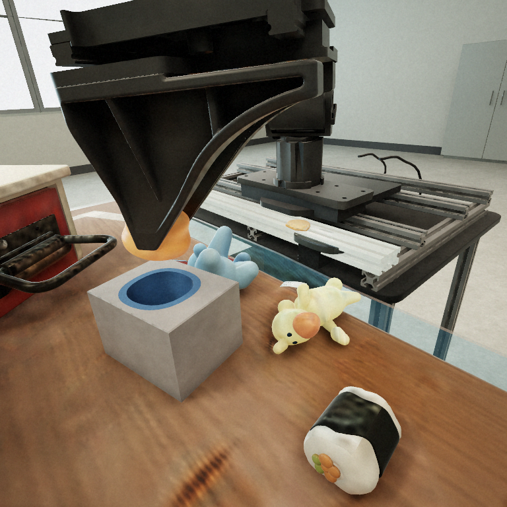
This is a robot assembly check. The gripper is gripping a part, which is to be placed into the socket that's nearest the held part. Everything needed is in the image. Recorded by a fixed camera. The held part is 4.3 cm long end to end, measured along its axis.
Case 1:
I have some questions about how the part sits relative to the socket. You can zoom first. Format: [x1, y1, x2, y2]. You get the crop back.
[100, 200, 230, 330]
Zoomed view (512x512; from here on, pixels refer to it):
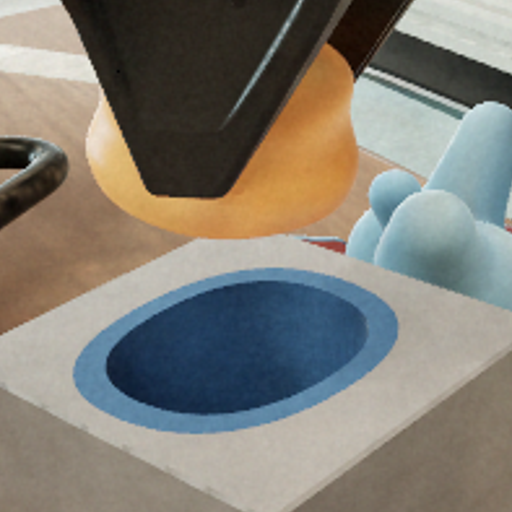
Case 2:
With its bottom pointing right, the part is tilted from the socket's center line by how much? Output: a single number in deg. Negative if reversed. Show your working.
Bottom at (226, 178)
10 mm back along its center line: (229, 120)
If it were straight, that would be at (215, 117)
The difference has a component of 12.7 px right
At about 6.97 px/mm, that's 12.7 / 6.97 = 1.8 mm
Its upper end leans asin(1.8 / 10) = 10° that way, so its bottom points left
=> -10
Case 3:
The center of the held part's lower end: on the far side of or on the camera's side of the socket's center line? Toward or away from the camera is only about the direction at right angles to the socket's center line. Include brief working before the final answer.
Bottom at (226, 178), socket at (239, 342)
Gap along the axis ≈ 27.0 mm
Pushed straight in, it lands at (254, 330)
Its miss has a component of 9.0 px away from the camera
Scale that way ≈ 3.07 px/mm
Offset = 9.0 / 3.07 = 2.9 mm
=> far side
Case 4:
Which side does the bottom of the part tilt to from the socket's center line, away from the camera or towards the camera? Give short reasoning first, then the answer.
Bottom at (226, 178)
10 mm back along its center line: (229, 120)
If it were straight, that would be at (215, 117)
The difference has a component of 3.3 px towards the camera
At about 2.34 px/mm, that's 3.3 / 2.34 = 1.4 mm
Its upper end leans asin(1.4 / 10) = 8° that way, so its bottom points away from the camera
=> away
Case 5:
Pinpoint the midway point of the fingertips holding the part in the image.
(260, 138)
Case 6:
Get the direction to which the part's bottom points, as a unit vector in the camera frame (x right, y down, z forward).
[-0.18, 0.85, 0.50]
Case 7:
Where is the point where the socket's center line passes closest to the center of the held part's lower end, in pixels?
(211, 188)
